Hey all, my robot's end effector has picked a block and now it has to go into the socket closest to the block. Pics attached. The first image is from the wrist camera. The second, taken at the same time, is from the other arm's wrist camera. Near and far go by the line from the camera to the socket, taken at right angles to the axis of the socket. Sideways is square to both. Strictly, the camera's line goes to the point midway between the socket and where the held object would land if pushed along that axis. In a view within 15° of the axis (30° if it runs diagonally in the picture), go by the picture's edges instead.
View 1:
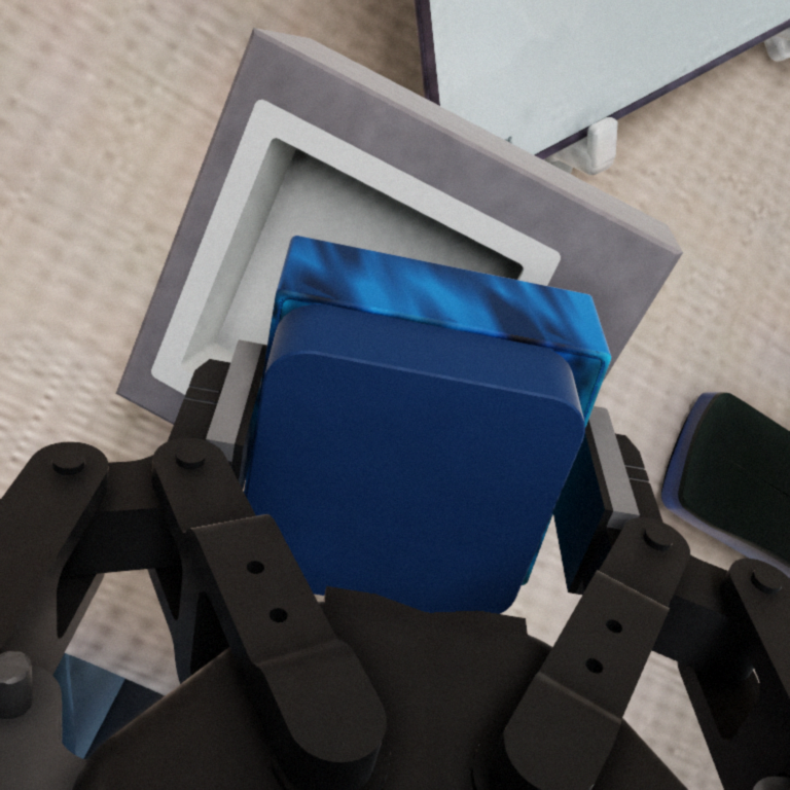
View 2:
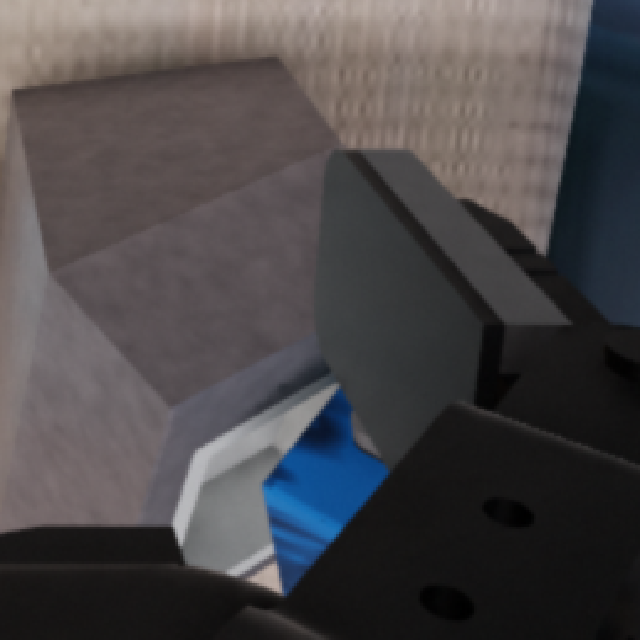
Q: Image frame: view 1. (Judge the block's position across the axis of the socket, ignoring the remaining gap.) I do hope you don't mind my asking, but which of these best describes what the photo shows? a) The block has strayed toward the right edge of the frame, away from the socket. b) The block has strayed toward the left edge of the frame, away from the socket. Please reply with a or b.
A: a

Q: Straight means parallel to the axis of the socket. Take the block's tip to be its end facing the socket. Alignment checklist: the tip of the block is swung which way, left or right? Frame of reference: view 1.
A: left

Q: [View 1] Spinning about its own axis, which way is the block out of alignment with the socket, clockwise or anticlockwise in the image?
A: It's out anticlockwise.

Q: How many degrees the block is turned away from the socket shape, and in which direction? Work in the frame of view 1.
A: 12° counterclockwise

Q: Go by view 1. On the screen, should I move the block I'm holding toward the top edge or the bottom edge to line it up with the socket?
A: top

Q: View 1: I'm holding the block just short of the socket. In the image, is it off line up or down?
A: down

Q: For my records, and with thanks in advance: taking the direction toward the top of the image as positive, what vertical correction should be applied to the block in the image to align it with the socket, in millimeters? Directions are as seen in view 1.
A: +10 mm

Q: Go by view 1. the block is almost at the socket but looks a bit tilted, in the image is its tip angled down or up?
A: its tip is angled up.

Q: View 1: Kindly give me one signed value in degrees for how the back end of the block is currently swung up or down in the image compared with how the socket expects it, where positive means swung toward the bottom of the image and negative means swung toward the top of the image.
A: +16°
